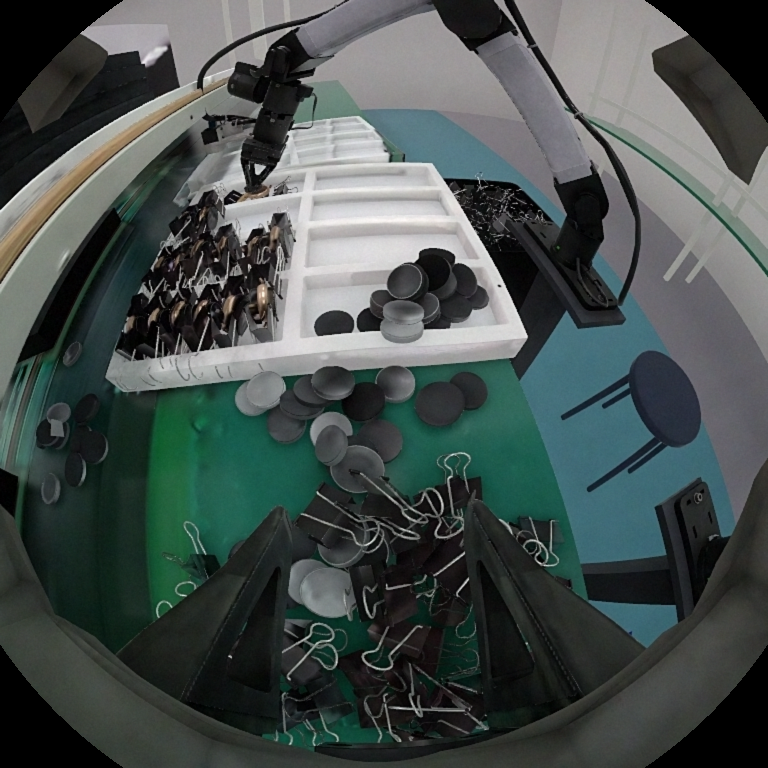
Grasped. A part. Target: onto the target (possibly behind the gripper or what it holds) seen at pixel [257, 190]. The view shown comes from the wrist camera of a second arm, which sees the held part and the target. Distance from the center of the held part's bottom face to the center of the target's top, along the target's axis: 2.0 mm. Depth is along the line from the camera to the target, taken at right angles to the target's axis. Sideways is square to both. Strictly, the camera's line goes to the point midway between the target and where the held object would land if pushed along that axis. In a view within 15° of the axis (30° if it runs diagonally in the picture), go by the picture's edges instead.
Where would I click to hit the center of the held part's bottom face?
(253, 188)
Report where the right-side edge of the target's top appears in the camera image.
(268, 187)
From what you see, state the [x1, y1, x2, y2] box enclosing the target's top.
[247, 185, 268, 195]
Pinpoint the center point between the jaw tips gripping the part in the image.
(252, 187)
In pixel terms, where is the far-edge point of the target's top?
(257, 186)
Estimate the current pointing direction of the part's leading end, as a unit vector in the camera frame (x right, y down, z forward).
[-0.02, 0.50, 0.87]
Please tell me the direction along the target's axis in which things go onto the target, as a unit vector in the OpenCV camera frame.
[-0.02, 0.50, 0.87]
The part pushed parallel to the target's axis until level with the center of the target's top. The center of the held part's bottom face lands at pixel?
(254, 189)
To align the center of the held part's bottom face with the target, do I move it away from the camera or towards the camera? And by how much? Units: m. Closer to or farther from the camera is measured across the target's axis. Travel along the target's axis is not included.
Hard to tell from this view: somewhere between 0.017 m towards and 0.004 m away. I'd look again from closer, or from another side.
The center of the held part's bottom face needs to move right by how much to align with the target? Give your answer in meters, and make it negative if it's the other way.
+0.007
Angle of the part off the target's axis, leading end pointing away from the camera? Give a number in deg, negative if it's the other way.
0
